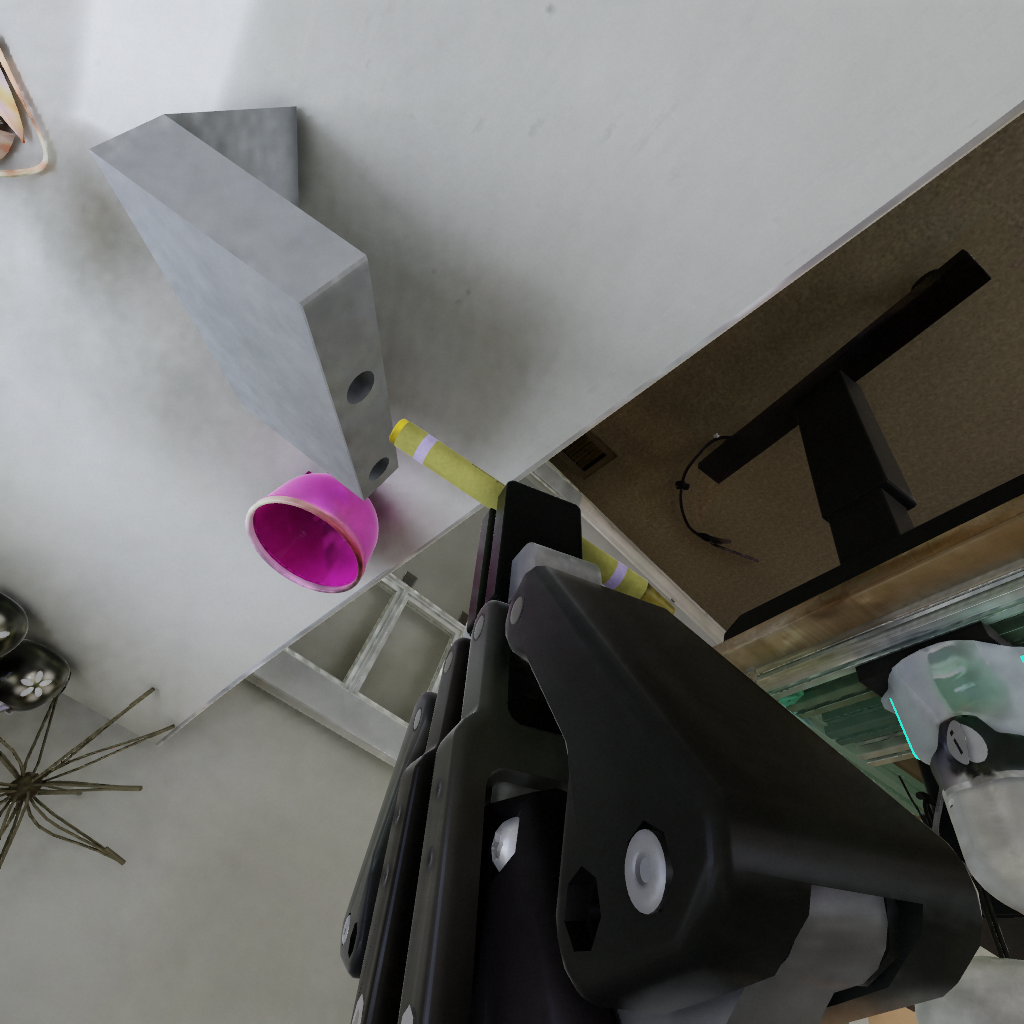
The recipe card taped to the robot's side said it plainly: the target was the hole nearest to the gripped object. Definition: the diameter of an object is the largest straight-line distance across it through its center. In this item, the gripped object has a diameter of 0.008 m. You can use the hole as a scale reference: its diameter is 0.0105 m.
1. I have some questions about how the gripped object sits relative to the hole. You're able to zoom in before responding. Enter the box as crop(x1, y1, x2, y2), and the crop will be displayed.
crop(320, 290, 540, 510)
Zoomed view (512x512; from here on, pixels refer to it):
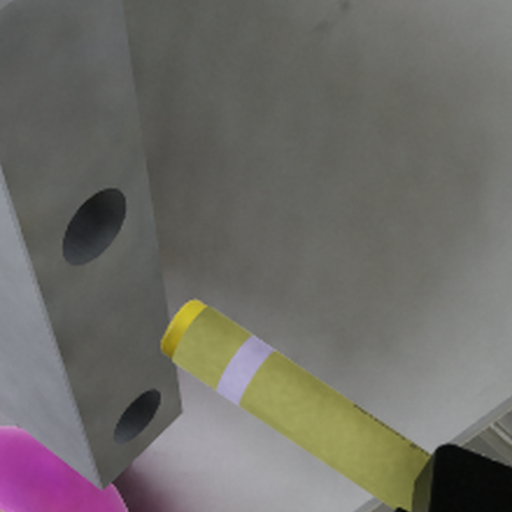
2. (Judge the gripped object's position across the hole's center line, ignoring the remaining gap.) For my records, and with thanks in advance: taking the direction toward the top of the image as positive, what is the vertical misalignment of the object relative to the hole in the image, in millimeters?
-3.3 mm
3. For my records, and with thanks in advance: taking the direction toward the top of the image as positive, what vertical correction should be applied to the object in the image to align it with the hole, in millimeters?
+3.3 mm
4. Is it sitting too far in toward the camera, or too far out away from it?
Too far out away from it
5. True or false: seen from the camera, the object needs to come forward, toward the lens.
True
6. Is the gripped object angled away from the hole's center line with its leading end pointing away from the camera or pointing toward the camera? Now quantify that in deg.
Toward, 10.8 degrees
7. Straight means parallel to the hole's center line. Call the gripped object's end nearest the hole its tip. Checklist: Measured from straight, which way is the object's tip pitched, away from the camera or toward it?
The tip is pitched 10.8° toward the camera.
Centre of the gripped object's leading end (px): [177, 324]
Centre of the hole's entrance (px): [94, 227]
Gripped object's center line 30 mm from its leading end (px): [392, 468]
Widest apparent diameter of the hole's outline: 89 px
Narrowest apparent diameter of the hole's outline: 47 px
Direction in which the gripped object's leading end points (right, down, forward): [-0.83, -0.56, -0.05]
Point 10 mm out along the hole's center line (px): [160, 276]
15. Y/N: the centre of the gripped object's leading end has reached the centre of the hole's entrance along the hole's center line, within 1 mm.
No
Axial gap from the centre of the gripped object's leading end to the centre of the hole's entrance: 14.0 mm
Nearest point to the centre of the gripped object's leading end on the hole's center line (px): [187, 296]
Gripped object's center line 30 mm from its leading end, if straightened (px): [379, 476]
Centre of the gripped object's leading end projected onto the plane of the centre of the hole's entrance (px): [86, 256]
